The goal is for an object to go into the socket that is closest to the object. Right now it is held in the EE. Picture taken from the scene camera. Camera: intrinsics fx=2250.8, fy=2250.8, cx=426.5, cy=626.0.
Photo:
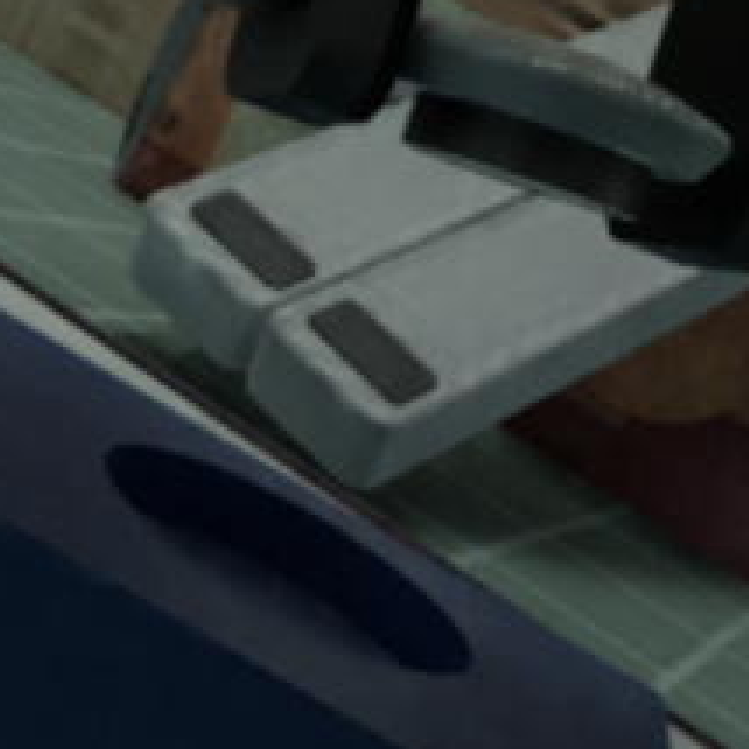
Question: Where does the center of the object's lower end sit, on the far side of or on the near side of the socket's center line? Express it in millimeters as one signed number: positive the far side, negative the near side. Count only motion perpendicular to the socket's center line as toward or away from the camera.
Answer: -0.1
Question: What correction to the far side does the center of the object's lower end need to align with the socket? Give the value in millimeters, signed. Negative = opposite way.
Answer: 0.1
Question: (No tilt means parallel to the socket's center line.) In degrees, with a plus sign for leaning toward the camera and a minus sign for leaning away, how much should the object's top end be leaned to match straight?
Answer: +6°
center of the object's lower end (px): (518, 181)
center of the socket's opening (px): (292, 556)
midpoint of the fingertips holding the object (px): (526, 99)
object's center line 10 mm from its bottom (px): (560, 54)
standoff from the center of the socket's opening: 34.8 mm
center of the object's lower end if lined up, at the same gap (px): (513, 178)
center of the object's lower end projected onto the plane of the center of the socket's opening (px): (297, 559)
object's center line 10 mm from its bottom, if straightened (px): (586, 65)
